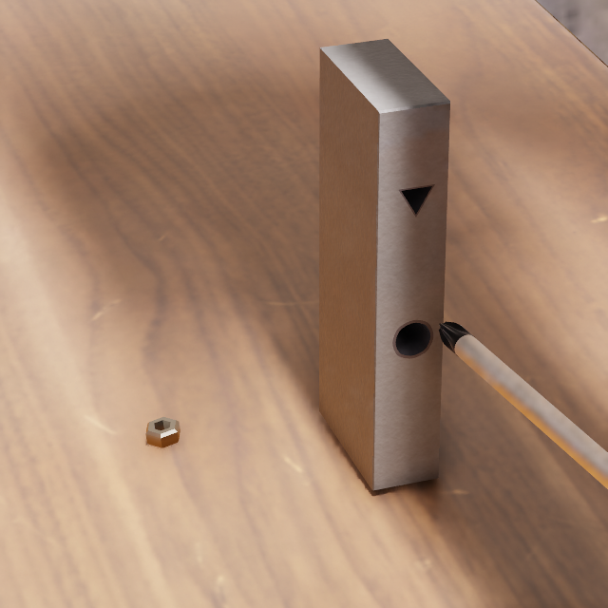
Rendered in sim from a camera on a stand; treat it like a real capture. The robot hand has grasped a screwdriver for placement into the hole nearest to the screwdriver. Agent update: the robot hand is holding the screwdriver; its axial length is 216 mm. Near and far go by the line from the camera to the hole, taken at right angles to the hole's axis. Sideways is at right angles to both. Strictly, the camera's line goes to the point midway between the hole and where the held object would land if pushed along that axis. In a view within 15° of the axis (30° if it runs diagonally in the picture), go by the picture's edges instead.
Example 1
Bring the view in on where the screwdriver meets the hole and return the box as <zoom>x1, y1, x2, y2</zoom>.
<zoom>370, 240, 520, 390</zoom>
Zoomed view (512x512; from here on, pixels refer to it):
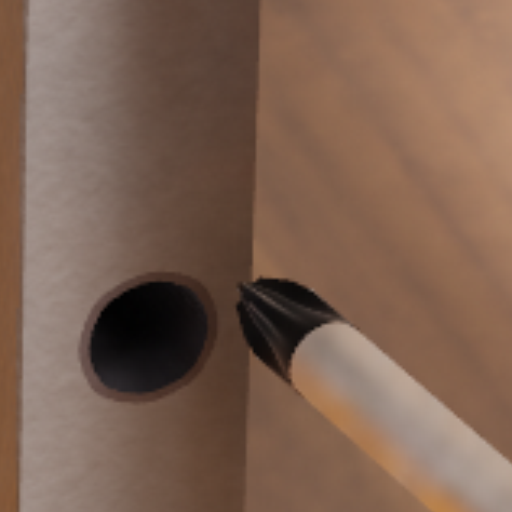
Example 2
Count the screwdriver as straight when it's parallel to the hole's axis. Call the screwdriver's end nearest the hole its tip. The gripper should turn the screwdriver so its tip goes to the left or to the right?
So the tip goes to the right.
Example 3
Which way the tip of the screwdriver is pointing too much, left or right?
It points too much to the left.
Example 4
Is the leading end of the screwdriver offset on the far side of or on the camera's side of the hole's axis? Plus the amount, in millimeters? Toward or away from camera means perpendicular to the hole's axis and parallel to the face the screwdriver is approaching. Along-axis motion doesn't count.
4.7 mm to the camera's side
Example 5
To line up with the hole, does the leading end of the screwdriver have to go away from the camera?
yes
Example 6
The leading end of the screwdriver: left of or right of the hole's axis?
right
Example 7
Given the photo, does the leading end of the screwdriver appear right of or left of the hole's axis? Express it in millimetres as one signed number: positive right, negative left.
7.7
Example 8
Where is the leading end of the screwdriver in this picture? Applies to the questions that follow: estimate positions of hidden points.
(249, 292)
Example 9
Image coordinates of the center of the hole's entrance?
(148, 337)
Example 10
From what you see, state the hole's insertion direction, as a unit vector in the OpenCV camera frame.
[-0.32, -0.45, 0.83]
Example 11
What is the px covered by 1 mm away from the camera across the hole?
11.1
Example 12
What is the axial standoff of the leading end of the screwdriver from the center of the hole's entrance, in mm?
9.8
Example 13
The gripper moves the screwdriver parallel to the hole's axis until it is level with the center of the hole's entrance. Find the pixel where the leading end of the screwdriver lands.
(199, 230)
